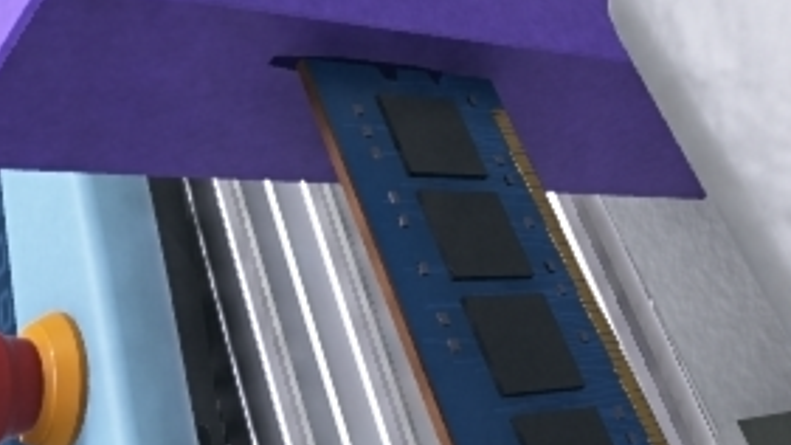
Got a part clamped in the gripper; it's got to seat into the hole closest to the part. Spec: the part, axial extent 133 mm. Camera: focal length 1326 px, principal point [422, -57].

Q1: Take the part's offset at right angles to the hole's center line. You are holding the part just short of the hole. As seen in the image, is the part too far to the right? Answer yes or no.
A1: Yes
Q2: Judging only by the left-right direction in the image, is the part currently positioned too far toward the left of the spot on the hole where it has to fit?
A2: No
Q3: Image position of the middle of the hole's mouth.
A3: [374, 72]
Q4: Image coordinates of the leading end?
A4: [398, 72]
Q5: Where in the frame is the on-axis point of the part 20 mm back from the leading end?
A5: [458, 209]
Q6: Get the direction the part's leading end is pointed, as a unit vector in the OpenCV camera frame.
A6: [-0.35, -0.73, 0.59]
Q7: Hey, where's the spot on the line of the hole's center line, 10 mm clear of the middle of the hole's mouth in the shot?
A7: [401, 138]
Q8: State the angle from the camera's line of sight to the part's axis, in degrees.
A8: 59
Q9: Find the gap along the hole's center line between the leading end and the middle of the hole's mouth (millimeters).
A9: 1.4
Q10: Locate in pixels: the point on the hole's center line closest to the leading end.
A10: [377, 80]
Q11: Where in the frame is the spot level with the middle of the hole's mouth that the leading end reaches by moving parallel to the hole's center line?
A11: [394, 63]
